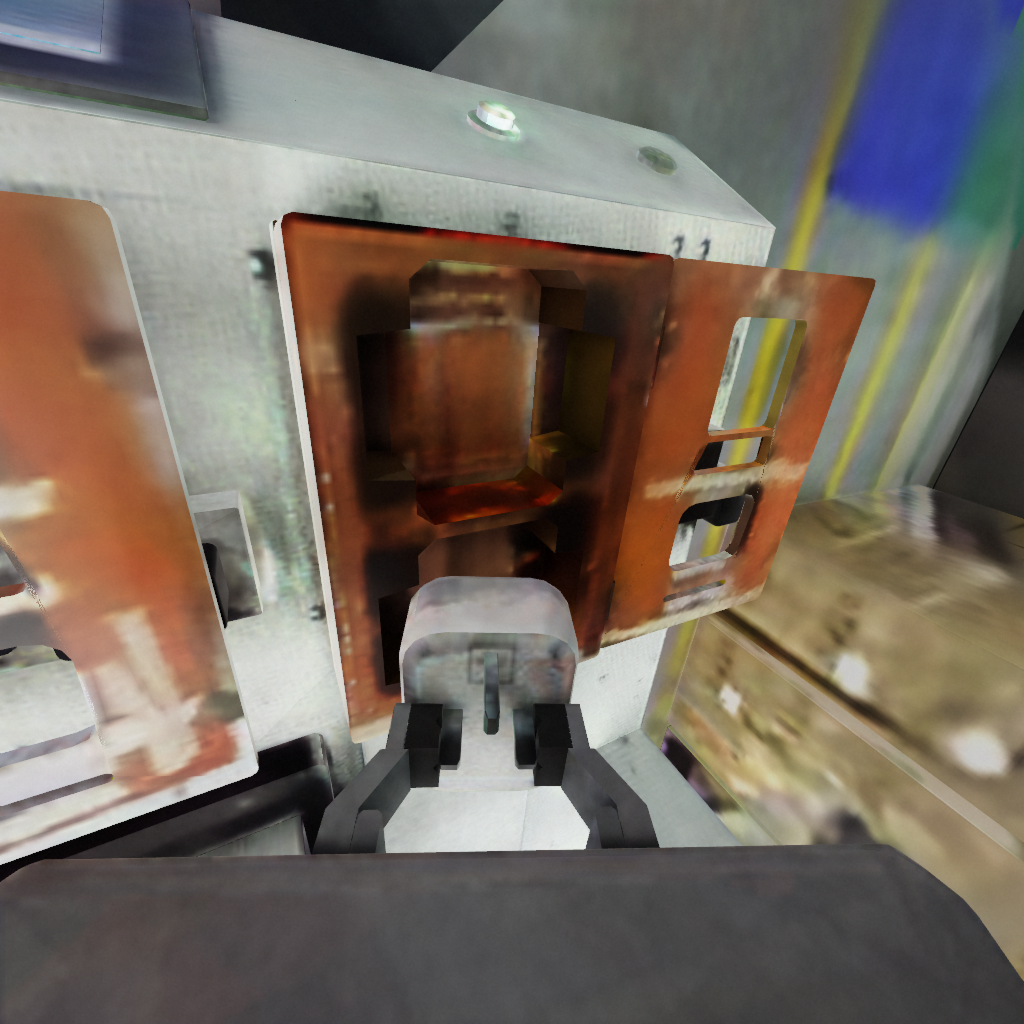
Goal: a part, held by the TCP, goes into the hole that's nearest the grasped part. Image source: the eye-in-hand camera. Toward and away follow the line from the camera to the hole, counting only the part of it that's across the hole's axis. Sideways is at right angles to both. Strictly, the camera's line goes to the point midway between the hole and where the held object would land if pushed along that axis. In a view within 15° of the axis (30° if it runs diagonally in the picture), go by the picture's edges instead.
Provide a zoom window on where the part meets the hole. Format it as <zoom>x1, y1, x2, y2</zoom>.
<zoom>230, 350, 700, 820</zoom>
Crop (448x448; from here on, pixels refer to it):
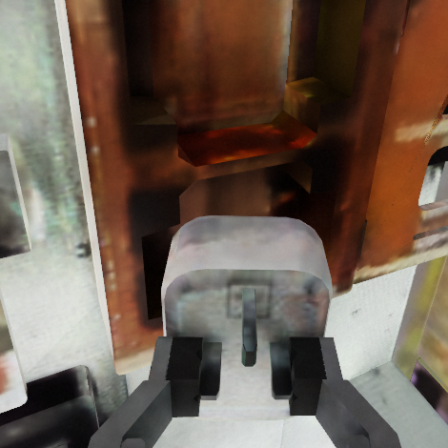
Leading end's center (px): (244, 291)
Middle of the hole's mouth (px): (247, 251)
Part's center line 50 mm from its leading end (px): (245, 412)
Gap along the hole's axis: 21.4 mm
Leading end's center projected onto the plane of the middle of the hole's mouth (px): (224, 259)
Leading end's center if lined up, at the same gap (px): (268, 282)
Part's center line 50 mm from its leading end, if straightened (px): (310, 396)

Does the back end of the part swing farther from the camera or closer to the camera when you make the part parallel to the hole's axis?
Farther

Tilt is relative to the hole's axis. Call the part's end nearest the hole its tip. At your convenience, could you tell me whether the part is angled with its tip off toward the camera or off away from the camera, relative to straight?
Away

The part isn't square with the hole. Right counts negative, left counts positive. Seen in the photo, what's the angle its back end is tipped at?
22°
